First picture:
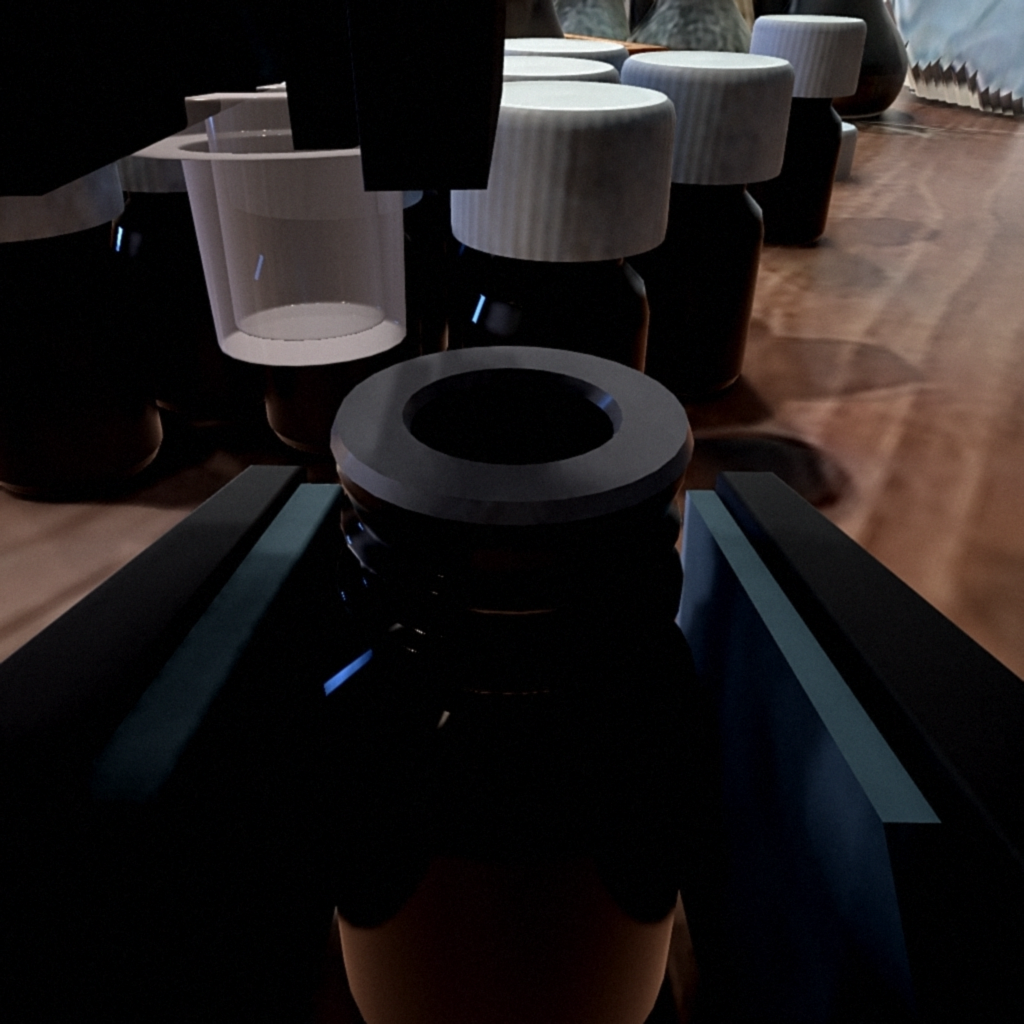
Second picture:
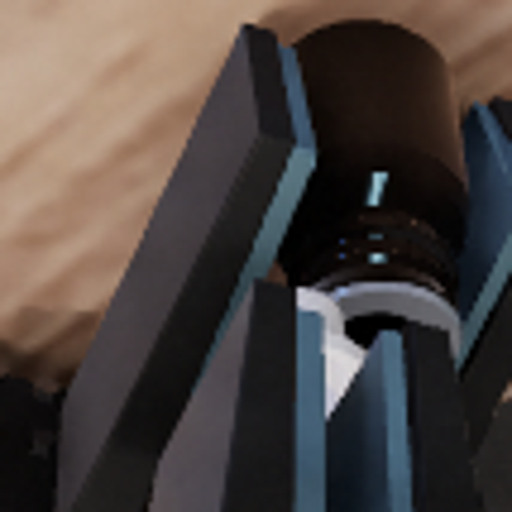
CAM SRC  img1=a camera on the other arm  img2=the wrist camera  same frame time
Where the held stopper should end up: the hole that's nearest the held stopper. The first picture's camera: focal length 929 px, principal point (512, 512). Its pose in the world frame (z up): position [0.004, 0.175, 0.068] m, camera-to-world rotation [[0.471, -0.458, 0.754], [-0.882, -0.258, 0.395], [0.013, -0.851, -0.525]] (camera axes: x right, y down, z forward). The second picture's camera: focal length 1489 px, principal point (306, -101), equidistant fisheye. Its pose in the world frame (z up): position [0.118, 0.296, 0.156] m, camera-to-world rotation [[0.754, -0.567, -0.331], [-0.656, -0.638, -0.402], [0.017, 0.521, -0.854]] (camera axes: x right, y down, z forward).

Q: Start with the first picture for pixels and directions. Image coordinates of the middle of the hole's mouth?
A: (512, 412)
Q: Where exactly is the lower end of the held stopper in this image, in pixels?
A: (314, 338)
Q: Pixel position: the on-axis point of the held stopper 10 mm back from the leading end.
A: (292, 142)
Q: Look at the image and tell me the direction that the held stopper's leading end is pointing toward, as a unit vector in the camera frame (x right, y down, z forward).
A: [0.02, 0.89, 0.45]
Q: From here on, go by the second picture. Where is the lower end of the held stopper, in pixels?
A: (296, 322)
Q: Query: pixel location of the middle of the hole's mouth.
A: (376, 347)
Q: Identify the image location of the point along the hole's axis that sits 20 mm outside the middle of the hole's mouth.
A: (386, 493)
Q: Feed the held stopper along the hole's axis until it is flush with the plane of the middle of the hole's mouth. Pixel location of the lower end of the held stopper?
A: (295, 305)
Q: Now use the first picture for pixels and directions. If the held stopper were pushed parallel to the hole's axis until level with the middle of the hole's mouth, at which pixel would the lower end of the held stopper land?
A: (319, 382)
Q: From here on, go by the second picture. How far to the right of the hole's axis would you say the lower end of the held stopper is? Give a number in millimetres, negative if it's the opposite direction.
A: -8.6
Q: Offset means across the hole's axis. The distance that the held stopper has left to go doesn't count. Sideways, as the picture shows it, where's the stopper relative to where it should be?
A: Too far left
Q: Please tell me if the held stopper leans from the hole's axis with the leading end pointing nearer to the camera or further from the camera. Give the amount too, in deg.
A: 5 degrees further
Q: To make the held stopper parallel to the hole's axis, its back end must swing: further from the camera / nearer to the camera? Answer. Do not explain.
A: Further
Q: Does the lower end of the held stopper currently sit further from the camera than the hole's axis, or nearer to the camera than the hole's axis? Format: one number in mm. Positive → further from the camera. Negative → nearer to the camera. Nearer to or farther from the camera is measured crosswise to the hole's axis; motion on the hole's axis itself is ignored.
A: -7.5
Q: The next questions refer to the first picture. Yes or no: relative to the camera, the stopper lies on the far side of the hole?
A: Yes
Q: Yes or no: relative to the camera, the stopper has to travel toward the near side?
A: Yes
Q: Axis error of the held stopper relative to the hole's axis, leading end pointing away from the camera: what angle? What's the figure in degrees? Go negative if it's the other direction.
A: -5
